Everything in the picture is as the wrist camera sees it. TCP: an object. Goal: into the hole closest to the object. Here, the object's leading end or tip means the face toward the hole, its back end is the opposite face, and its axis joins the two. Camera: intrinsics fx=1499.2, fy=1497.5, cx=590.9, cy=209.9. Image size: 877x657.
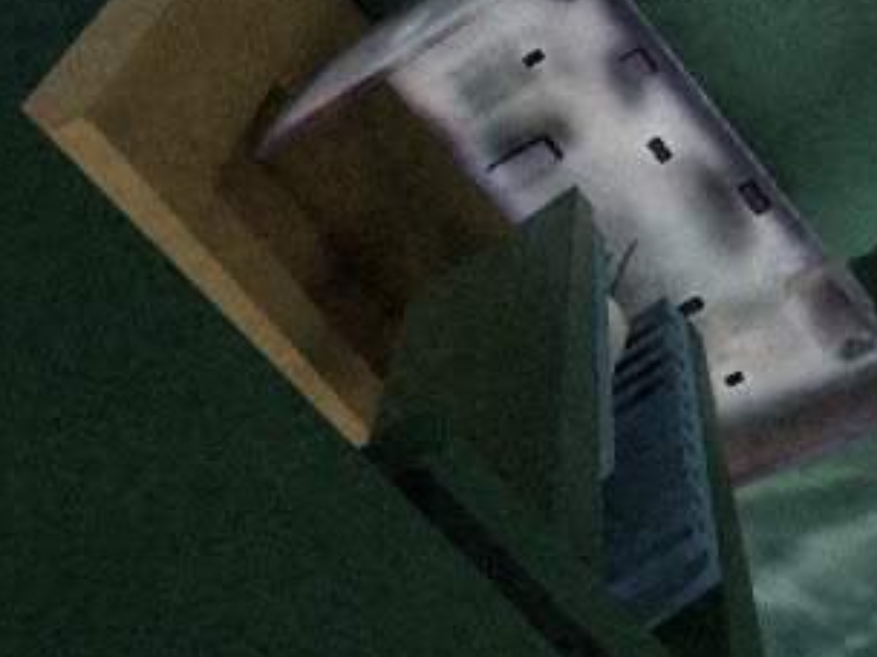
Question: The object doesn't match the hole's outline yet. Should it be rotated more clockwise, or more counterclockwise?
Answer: It should be rotated more counterclockwise.
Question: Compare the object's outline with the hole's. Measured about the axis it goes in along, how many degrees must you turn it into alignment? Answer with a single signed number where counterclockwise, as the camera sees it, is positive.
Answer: +3.9 degrees
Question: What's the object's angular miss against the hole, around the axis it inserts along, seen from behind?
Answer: 3.9 degrees clockwise
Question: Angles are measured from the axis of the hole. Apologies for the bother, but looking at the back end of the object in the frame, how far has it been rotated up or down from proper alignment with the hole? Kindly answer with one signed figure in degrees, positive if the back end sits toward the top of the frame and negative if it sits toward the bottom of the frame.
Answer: +8.4°
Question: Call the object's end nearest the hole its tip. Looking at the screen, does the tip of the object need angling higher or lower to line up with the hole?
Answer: Higher
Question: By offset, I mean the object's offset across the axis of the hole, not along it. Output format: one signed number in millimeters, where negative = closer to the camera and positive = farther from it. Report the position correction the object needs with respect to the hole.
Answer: 5.1
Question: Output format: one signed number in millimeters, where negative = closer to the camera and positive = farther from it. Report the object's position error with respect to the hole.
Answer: -5.1
